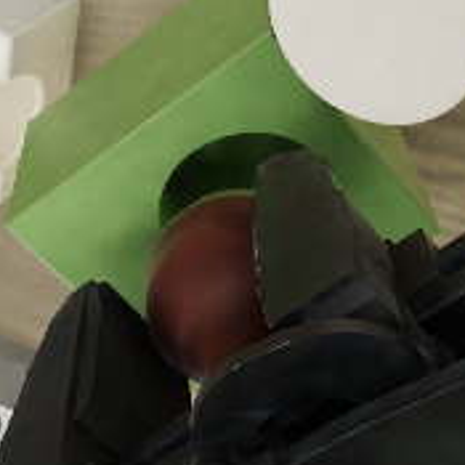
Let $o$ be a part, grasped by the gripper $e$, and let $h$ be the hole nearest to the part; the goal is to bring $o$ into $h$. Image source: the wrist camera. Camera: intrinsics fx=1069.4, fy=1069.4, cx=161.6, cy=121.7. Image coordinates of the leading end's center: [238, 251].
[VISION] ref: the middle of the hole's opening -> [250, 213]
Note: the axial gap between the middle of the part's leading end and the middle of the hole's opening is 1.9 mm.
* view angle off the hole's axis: 33°
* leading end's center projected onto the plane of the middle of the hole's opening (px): [238, 245]
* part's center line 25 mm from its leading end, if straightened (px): [249, 341]
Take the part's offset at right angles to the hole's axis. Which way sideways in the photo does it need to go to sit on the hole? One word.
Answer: right
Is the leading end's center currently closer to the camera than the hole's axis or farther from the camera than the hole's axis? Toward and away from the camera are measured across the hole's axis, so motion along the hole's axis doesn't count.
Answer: farther
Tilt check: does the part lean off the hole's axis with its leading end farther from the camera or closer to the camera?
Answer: farther
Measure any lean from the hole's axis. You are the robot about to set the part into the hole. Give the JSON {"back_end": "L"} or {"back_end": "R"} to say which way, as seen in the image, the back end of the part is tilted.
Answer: {"back_end": "L"}
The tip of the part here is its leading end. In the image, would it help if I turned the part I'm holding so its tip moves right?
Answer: No
